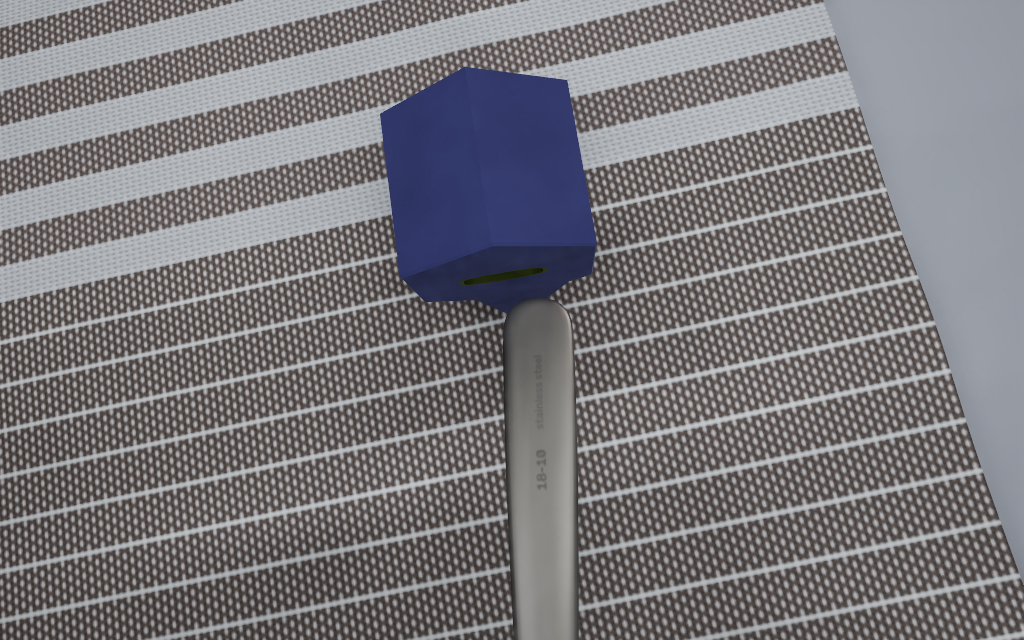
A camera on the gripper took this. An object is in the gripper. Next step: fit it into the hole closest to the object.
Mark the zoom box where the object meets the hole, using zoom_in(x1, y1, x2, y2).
zoom_in(330, 180, 750, 600)
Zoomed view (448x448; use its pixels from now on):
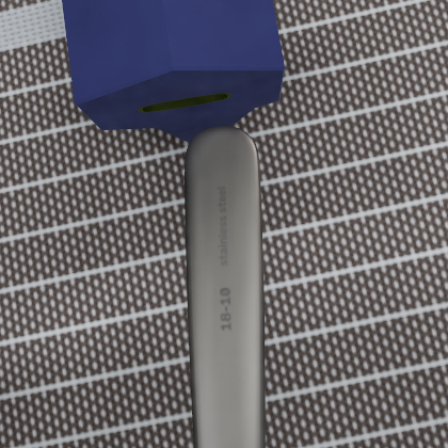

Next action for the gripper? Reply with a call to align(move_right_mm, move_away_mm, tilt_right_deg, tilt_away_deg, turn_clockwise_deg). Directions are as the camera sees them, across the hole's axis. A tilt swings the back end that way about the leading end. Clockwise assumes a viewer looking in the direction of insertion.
align(-6.0, 6.4, 7, 14, 0)

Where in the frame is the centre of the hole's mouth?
[184, 102]

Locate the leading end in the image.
[221, 127]

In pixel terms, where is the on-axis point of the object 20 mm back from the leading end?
[223, 231]

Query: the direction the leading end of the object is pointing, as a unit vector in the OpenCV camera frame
[-0.01, -0.90, 0.43]

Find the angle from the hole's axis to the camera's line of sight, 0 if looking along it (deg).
75 degrees

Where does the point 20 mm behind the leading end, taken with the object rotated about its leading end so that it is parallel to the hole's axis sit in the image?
[238, 236]

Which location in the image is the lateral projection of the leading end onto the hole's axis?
[190, 139]

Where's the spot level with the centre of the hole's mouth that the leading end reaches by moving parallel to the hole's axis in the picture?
[214, 89]
